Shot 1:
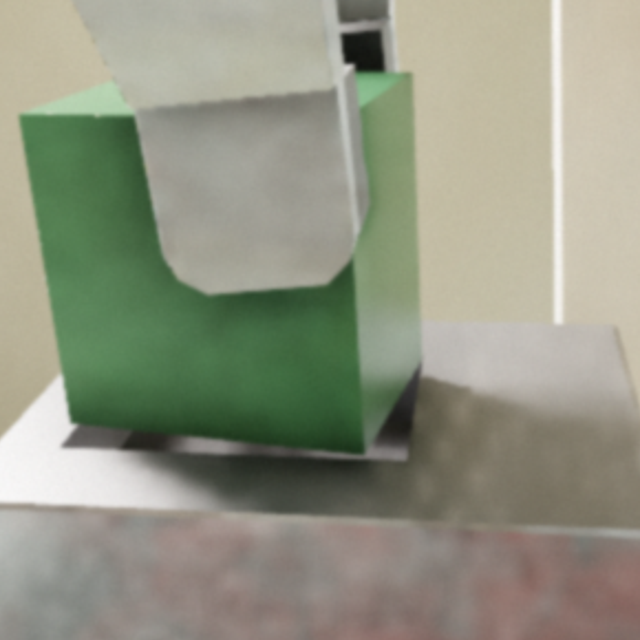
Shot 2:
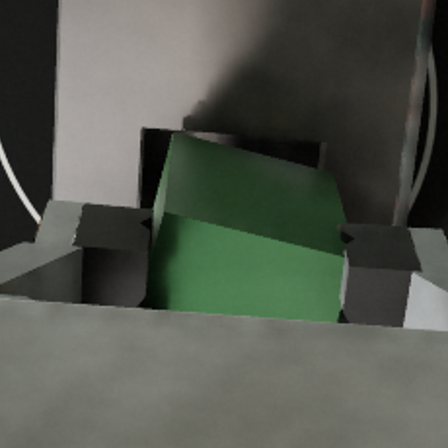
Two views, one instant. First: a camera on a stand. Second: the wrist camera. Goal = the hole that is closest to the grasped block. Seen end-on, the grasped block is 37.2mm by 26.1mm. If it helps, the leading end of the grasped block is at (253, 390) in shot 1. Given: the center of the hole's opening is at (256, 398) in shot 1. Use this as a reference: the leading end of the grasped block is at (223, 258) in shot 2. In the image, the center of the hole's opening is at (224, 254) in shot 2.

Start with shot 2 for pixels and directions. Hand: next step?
Twist the grasped block 10 degrees counterclockwise, as seen from its tail end. Then guide it straight in.
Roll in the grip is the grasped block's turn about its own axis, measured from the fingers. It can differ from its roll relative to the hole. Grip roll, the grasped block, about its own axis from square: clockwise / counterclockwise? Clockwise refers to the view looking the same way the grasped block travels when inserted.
clockwise
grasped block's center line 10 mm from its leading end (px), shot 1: (246, 316)
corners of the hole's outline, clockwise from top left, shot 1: (137, 349), (423, 356), (406, 460), (59, 447)
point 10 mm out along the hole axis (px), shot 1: (251, 324)
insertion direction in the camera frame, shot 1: [0.03, 0.93, 0.36]
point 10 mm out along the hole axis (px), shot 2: (223, 276)
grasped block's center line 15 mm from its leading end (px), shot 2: (223, 294)
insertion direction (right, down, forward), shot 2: [-0.01, -0.35, 0.94]
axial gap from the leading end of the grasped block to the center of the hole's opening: 1.1 mm
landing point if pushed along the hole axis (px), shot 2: (223, 255)
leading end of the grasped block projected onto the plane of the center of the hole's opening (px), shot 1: (254, 397)
